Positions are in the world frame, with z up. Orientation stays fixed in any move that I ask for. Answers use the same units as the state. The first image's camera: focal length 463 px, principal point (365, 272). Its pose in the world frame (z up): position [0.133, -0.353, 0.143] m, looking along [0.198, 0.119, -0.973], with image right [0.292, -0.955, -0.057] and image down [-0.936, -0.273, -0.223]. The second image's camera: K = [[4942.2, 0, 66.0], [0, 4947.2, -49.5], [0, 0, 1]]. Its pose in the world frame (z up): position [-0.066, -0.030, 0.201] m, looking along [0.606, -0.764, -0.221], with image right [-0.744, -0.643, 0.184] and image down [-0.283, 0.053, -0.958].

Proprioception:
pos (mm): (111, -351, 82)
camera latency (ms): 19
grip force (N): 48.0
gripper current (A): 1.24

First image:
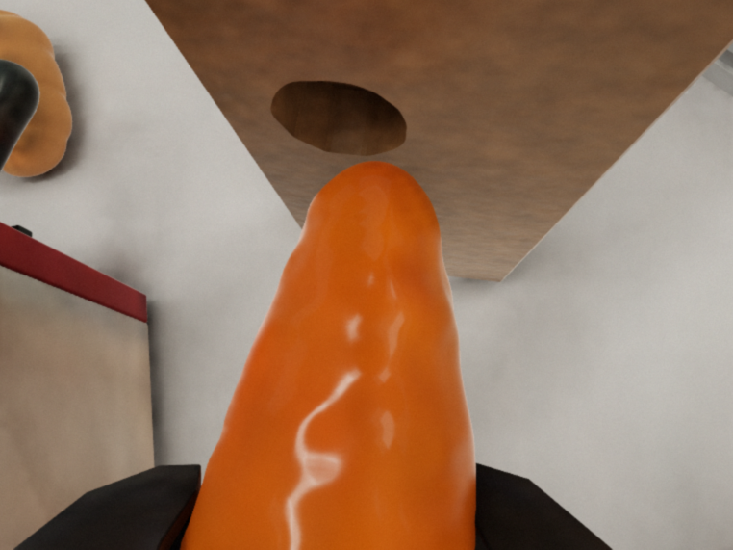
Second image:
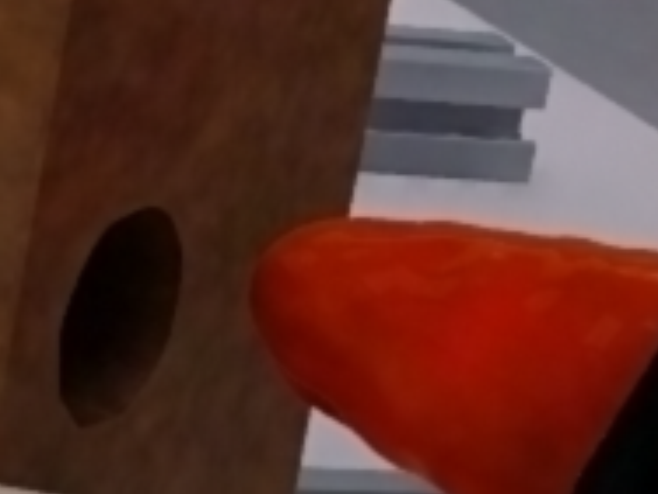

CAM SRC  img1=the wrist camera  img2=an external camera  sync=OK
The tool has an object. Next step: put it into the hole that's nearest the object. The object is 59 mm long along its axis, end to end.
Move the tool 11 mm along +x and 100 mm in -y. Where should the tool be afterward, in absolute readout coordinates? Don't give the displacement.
(122, -451, 82)
